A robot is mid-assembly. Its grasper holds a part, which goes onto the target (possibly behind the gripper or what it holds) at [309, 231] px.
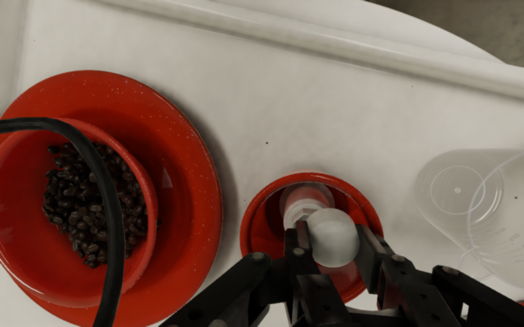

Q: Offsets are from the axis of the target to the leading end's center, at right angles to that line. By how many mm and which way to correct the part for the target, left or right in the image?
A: 11.9 mm left

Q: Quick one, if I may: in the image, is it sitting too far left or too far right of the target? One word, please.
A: right

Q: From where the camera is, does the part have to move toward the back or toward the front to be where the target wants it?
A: back

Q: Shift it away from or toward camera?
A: Away

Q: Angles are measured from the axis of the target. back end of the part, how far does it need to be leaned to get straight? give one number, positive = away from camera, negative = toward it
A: -9°

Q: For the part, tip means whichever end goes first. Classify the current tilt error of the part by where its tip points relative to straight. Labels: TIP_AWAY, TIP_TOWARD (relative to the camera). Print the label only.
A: TIP_TOWARD
